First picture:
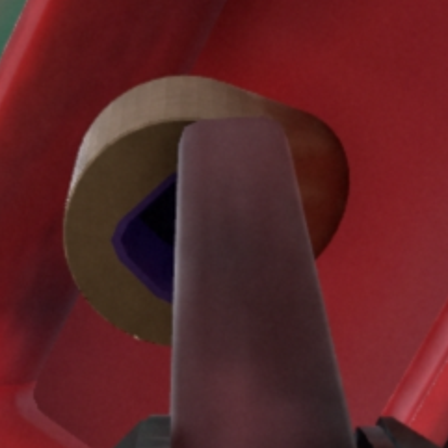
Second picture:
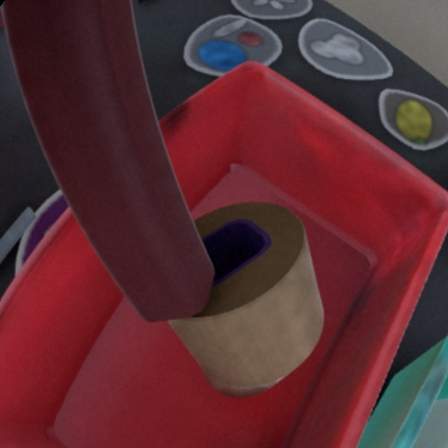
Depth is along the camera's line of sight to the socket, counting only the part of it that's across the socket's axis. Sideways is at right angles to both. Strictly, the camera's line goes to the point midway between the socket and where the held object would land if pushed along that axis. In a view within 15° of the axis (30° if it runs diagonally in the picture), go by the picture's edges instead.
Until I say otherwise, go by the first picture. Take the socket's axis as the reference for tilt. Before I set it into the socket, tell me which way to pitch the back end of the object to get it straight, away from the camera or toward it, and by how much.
Away from the camera by 2°
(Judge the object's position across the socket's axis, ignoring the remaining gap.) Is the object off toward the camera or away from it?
toward
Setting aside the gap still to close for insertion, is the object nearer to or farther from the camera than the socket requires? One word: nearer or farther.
nearer
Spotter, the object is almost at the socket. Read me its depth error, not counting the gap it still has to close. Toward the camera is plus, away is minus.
+12 mm
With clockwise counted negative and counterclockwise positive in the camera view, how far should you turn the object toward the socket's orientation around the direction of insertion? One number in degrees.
+40°
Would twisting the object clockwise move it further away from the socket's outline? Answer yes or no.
Yes
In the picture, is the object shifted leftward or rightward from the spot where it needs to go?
It's shifted rightward.
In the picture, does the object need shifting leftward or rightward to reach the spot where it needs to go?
It needs shifting leftward.
